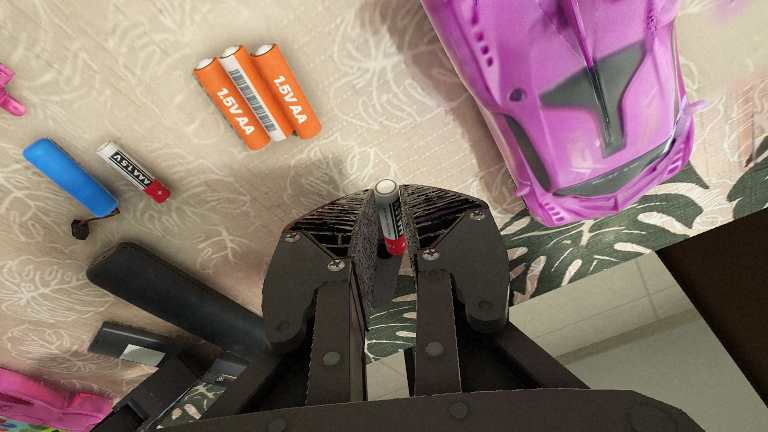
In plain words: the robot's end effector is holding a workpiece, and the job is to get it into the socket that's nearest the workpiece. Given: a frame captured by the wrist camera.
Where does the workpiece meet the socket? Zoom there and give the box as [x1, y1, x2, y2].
[350, 190, 450, 290]
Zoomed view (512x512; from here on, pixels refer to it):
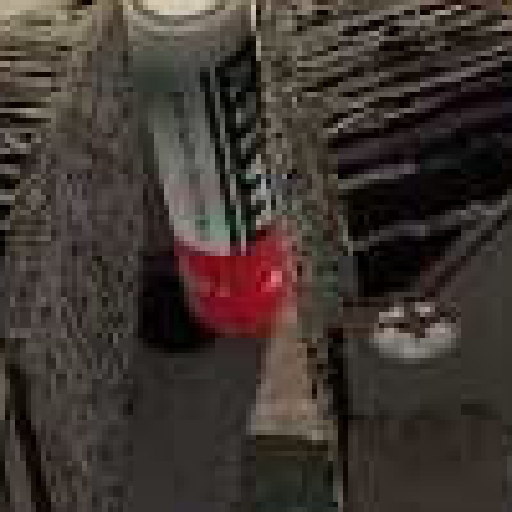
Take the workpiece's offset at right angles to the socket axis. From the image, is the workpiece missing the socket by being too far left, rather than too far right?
No
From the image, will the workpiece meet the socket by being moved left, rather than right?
Yes
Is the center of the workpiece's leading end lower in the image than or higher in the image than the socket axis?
Lower
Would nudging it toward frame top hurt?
No
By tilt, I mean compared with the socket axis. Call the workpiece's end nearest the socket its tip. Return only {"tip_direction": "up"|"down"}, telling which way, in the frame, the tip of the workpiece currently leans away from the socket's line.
{"tip_direction": "down"}
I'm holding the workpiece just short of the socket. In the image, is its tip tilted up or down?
Down
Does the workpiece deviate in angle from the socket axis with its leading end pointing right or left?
Right
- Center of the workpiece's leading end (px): [242, 297]
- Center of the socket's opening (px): [177, 300]
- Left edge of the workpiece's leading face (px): [190, 302]
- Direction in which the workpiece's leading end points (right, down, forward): [0.13, 0.63, 0.76]
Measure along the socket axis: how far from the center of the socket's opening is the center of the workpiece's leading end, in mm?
Hard to tell from nearly end-on: roughly 23 to 47 mm. A side view would help.
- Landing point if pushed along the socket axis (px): [225, 325]
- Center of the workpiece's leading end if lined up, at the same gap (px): [188, 268]
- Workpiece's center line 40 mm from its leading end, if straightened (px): [279, 236]
